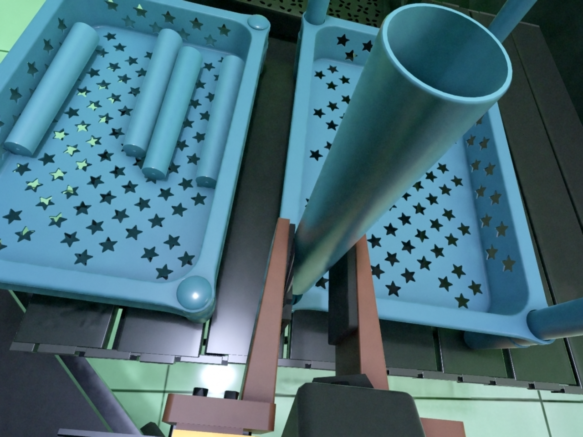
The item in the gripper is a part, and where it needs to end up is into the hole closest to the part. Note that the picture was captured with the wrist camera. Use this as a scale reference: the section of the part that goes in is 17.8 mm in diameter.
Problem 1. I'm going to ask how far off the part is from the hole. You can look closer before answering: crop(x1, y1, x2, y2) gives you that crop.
crop(230, 230, 340, 340)
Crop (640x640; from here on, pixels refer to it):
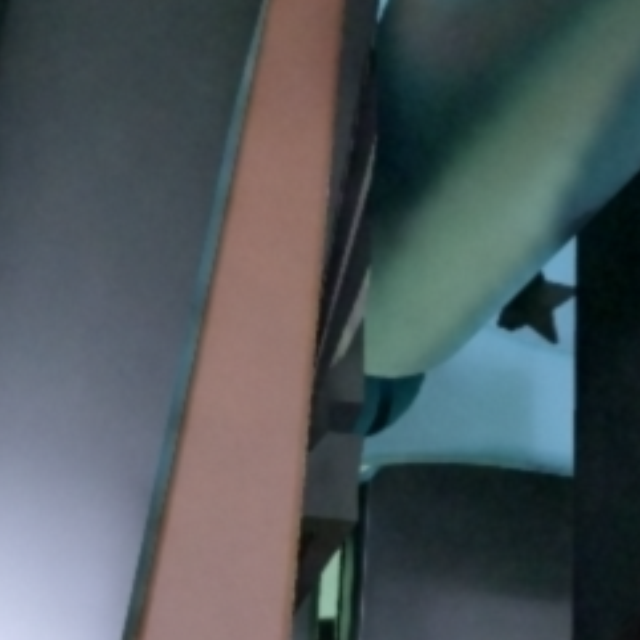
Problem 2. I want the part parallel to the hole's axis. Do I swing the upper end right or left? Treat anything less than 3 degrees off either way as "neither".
neither
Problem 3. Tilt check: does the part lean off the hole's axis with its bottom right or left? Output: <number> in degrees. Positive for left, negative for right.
0
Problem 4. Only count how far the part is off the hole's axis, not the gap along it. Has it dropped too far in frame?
Yes
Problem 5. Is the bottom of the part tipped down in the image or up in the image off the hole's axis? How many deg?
1 degree up
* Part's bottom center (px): (383, 277)
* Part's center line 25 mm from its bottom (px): (444, 186)
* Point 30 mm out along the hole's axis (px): (388, 256)
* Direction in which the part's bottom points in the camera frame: [-0.17, 0.42, 0.89]
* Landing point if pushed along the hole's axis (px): (320, 374)
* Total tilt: 1 degree
